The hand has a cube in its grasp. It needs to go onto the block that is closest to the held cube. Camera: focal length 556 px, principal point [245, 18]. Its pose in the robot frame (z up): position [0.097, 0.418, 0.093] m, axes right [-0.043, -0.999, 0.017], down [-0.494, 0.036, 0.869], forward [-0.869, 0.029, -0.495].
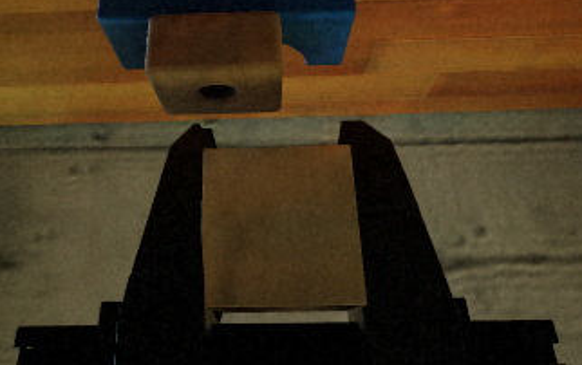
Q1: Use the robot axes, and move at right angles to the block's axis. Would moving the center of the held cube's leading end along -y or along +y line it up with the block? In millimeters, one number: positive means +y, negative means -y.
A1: 13.2

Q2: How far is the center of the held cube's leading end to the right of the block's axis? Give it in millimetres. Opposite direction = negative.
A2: 13.2

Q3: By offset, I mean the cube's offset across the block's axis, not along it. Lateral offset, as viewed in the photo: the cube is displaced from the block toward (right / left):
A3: Right

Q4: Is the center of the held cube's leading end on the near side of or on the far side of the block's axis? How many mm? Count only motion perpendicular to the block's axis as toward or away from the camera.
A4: Far side, 1.4 mm

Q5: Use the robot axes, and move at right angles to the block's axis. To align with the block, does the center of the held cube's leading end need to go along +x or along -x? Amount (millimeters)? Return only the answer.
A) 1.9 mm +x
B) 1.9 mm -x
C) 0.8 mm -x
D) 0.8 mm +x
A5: A

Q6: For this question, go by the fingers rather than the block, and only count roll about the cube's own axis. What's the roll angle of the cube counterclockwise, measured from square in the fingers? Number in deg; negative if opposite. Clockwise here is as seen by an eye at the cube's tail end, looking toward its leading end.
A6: 0

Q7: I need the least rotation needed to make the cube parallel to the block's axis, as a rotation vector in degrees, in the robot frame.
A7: [0, 0, 0]

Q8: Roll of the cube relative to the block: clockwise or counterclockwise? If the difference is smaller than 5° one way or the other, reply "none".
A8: none

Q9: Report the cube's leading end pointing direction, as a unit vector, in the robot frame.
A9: [0.00, -0.01, -1.00]

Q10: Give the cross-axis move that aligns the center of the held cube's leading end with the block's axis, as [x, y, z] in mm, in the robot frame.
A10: [1.9, 13.2, 0.0]
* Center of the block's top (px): [218, 94]
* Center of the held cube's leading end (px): [277, 165]
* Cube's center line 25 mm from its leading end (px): [282, 289]
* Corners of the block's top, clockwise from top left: [142, 71], [283, 66], [281, 113], [165, 117]
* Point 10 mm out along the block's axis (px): [218, 135]
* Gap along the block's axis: 16.5 mm
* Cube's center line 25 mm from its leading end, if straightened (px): [283, 289]
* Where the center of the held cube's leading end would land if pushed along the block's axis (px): [274, 95]
